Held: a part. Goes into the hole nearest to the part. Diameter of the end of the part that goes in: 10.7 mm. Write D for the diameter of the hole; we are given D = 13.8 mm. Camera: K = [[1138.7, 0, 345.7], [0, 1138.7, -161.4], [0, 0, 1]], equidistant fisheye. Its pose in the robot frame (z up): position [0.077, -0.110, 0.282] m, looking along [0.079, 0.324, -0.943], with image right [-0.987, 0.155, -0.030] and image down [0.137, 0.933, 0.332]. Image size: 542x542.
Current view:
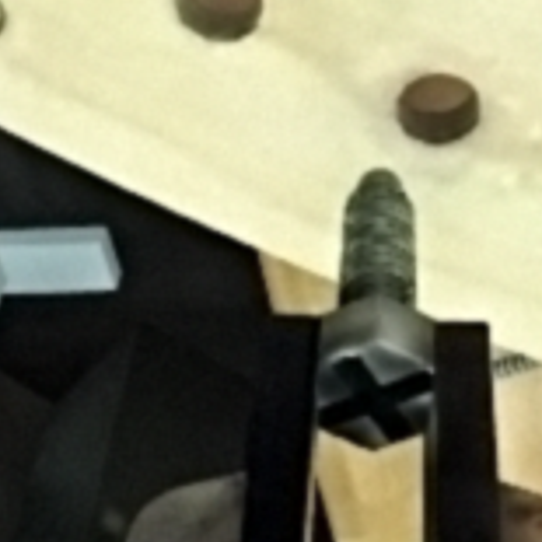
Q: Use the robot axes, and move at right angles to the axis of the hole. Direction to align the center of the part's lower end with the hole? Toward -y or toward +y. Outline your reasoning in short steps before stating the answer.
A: Move to the right ≈ 10.0 mm, along [-0.99, 0.10, 0.00]
Move further from the camera ≈ -7.3 mm, along [0.10, 0.99, 0.00]
y: 10.0 × 0.1 + -7.3 × 0.99 = -6.2 mm
So: -y
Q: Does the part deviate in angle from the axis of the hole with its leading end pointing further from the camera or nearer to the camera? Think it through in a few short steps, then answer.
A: Leading end at (379, 185)
50 mm back along its center line: (374, 393)
If it were straight, that would be at (377, 415)
The difference has a component of 20.7 px nearer to the camera
At about 5.16 px/mm, that's 20.7 / 5.16 = 4.0 mm
Its rear end leans asin(4.0 / 50) = 5° that way, so its leading end points further from the camera
So: Further
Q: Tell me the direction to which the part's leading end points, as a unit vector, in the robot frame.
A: [0.00, 0.08, -1.00]
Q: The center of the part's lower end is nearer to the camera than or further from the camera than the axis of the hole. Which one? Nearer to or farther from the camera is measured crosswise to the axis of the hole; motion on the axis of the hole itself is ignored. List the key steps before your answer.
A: Leading end at (379, 185), hole at (438, 110)
Gap along the axis ≈ 10.8 mm
Pushed straight in, it lands at (380, 148)
Its miss has a component of 35.6 px further from the camera
Scale that way ≈ 4.88 px/mm
Offset = 35.6 / 4.88 = 7.3 mm
So: Further
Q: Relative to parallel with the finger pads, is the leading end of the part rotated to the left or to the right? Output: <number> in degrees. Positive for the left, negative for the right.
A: 0
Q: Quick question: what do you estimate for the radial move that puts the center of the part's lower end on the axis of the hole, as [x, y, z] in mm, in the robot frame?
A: [-10.6, -6.2, 0.0]
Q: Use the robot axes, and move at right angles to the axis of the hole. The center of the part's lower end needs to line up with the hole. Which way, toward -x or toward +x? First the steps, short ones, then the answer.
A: Move to the right ≈ 10.0 mm, along [-0.99, 0.10, 0.00]
Move further from the camera ≈ -7.3 mm, along [0.10, 0.99, 0.00]
x: 10.0 × -0.99 + -7.3 × 0.1 = -10.6 mm
So: -x
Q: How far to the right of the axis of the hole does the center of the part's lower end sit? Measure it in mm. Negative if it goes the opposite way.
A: -10.0
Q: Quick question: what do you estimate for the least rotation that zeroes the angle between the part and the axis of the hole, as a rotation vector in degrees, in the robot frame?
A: [-5, 0, 0]
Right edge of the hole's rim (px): (480, 108)
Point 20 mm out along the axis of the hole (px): (443, 181)
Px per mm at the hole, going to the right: 6.0
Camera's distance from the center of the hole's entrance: 19.1 cm
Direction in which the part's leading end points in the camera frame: [0.04, -0.26, 0.97]
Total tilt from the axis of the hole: 5 deg
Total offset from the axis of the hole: 12.3 mm
